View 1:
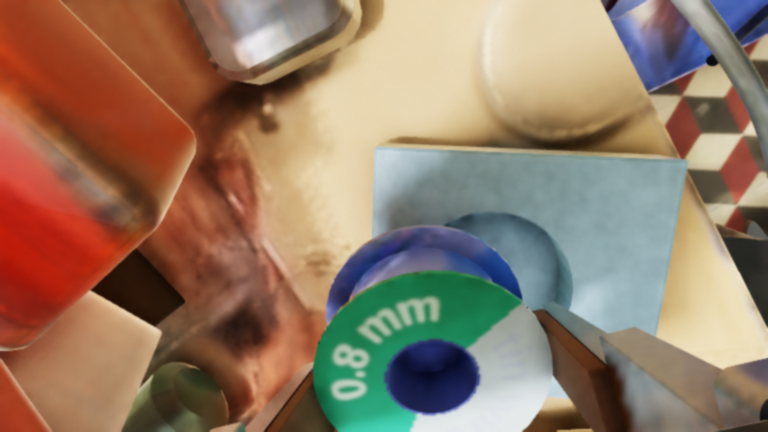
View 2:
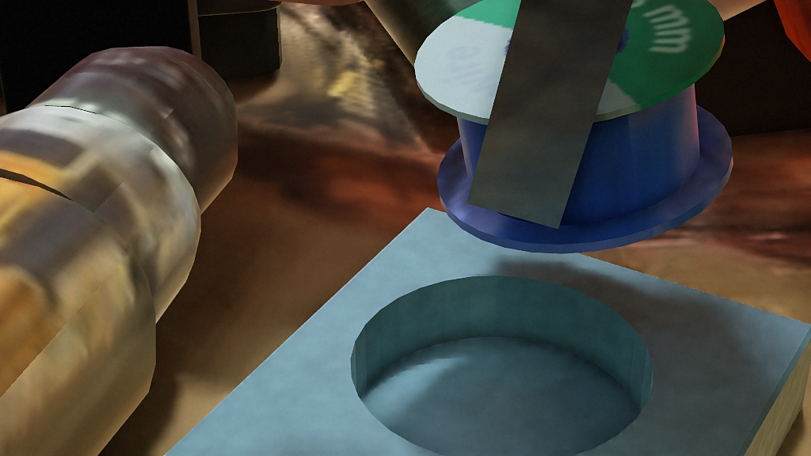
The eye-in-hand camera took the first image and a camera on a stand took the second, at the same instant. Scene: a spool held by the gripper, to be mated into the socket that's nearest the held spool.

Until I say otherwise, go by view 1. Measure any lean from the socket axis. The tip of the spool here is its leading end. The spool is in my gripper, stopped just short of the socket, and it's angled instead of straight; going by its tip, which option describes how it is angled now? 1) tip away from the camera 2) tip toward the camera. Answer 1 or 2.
2

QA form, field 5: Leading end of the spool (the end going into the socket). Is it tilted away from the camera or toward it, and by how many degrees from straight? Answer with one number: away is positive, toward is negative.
-10°

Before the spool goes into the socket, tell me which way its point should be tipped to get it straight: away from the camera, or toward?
Away

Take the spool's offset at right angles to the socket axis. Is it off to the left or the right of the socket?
left

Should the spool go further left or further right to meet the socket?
right

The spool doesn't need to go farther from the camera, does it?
Yes, it does.

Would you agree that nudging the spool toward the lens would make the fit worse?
Yes

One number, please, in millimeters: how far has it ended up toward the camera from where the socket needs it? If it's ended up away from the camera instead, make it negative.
+10 mm

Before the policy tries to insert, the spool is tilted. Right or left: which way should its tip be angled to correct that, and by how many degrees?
Right, 3 degrees

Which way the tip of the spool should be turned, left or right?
It should be turned to the right.

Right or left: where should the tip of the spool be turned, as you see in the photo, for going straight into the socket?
right
